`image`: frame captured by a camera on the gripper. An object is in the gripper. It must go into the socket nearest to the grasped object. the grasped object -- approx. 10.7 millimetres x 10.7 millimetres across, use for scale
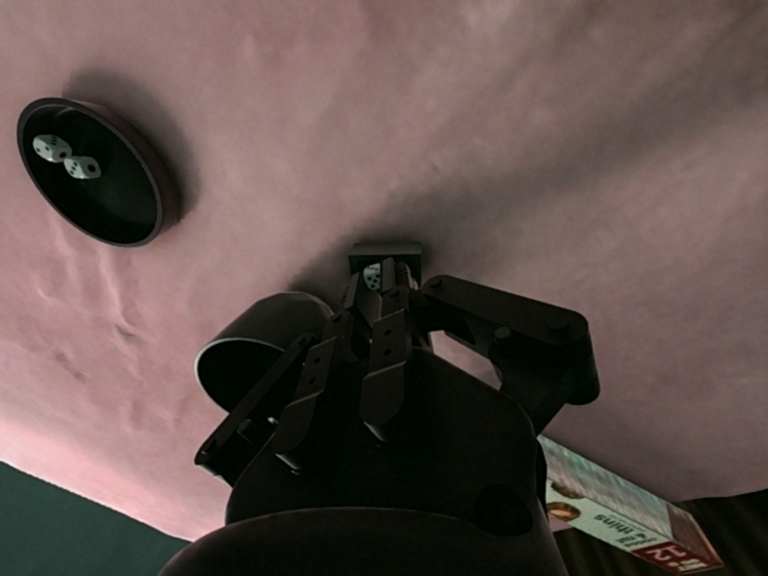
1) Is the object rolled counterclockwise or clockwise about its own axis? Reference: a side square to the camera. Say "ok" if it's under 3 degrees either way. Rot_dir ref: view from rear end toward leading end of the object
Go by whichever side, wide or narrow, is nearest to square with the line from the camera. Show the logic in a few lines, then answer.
Across its leading end, its midline runs from [367, 274] to [384, 269]
Square to the camera, that would run from [366, 271] to [385, 272]
So it's rolled about 23° counterclockwise
=> Counterclockwise

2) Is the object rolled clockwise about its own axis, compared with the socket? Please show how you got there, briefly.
Across its leading end, its midline runs from [367, 274] to [384, 269]
Matched to the socket, that would run from [366, 272] to [385, 271]
So it's rolled about 15° counterclockwise
=> No

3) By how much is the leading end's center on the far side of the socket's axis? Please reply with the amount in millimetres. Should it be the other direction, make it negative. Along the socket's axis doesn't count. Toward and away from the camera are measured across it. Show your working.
Leading end at [375, 272], socket at [370, 271]
Gap along the axis ≈ 3.9 mm
Pushed straight in, it lands at [376, 269]
Its miss has a component of 4.1 px toward the camera
Scale that way ≈ 1.47 px/mm
Offset = 4.1 / 1.47 = 2.8 mm
=> -2.8

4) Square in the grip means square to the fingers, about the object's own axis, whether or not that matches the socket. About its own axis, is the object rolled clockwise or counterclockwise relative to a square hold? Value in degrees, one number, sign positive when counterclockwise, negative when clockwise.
-8
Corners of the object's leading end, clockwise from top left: [364, 266], [381, 261], [387, 276], [370, 282]
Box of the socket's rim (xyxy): [359, 262, 380, 279]
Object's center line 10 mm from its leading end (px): [375, 280]
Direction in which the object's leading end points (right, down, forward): [0.01, -0.52, 0.85]
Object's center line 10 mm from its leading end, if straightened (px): [373, 280]
